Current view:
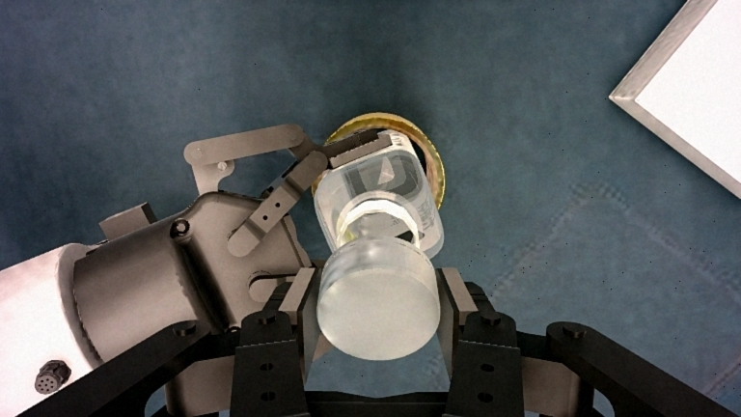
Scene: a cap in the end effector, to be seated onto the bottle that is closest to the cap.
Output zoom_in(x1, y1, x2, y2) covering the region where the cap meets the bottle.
zoom_in(240, 150, 480, 390)
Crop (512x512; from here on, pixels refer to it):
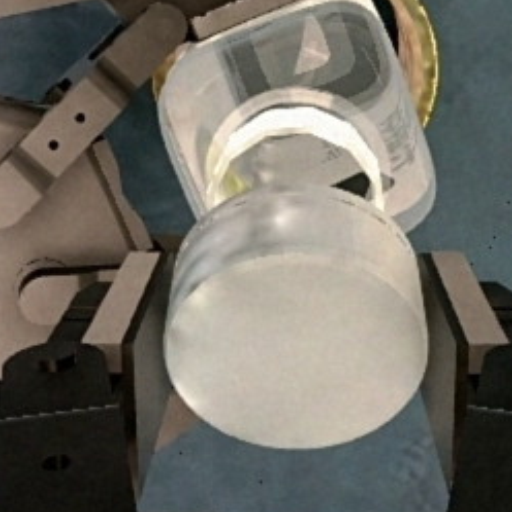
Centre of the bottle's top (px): (295, 211)
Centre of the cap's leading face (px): (296, 284)
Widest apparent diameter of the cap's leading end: 244 px
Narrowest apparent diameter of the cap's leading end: 193 px
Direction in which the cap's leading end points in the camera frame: [0.02, -0.48, 0.87]
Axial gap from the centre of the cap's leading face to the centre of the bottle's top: 27.4 mm
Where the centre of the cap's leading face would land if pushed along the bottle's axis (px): (297, 224)
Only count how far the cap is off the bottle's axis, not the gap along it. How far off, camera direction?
2.7 mm too far from the camera.
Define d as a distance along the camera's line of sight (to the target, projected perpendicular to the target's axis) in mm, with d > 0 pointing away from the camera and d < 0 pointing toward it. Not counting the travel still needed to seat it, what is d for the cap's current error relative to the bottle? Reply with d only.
2.7
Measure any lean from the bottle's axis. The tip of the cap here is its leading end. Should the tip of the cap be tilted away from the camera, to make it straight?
Yes
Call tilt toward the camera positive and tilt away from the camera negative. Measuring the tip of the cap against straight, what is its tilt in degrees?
+14°
